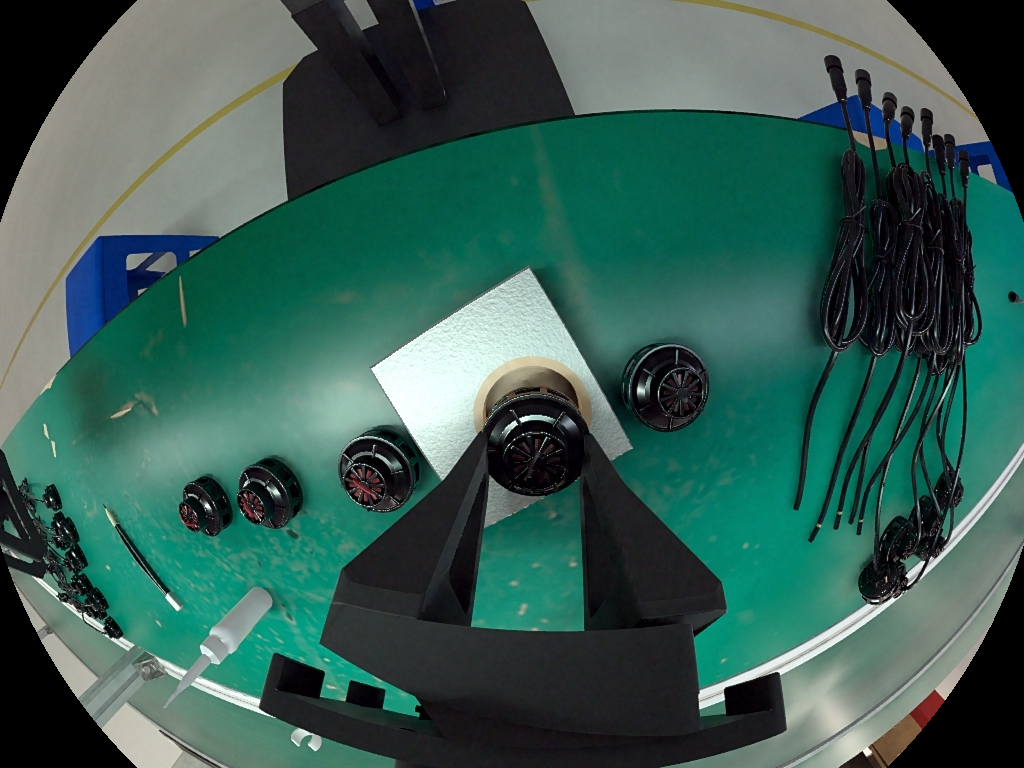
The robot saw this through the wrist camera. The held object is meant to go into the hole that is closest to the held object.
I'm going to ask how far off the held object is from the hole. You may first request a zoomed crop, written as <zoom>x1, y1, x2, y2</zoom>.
<zoom>430, 310, 650, 530</zoom>
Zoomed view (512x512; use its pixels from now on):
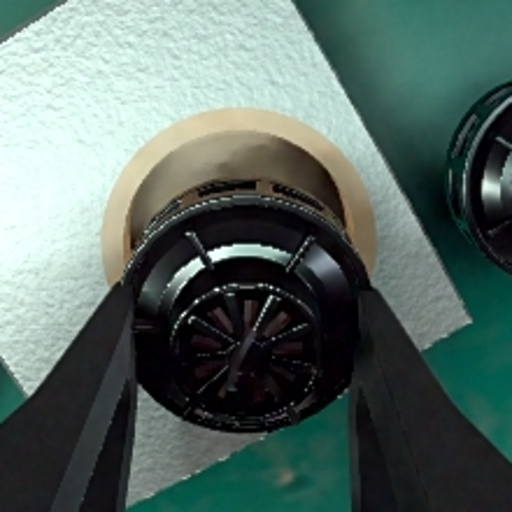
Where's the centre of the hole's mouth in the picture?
(239, 246)
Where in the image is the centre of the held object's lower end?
(244, 288)
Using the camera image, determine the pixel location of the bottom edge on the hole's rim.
(237, 356)
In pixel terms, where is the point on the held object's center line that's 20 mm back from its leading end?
(246, 337)
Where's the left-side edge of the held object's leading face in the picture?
(127, 287)
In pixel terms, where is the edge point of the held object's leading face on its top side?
(245, 174)
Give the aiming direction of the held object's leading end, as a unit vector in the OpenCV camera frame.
[0.05, -0.22, 0.97]
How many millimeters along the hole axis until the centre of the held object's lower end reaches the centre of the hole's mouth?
Unclear when looking along the axis: about 0 to 8 mm. A side view would settle it.
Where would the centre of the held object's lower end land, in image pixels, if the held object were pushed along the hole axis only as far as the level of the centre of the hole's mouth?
(243, 281)
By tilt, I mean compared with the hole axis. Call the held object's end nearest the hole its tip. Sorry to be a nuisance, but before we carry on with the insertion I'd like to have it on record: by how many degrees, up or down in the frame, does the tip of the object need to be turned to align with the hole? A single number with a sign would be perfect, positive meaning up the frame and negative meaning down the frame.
-4°
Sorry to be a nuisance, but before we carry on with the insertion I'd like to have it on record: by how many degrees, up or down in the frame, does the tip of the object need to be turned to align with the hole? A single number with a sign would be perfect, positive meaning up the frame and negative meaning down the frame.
-4°
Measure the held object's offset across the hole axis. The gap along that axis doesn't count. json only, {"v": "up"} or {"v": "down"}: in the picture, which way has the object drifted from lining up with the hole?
{"v": "down"}
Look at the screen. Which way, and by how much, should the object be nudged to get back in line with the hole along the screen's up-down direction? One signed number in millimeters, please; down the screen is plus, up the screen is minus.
-6 mm
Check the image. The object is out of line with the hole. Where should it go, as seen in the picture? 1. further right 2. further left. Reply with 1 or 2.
2
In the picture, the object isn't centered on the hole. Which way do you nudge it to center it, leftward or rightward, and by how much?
Leftward, 1 mm
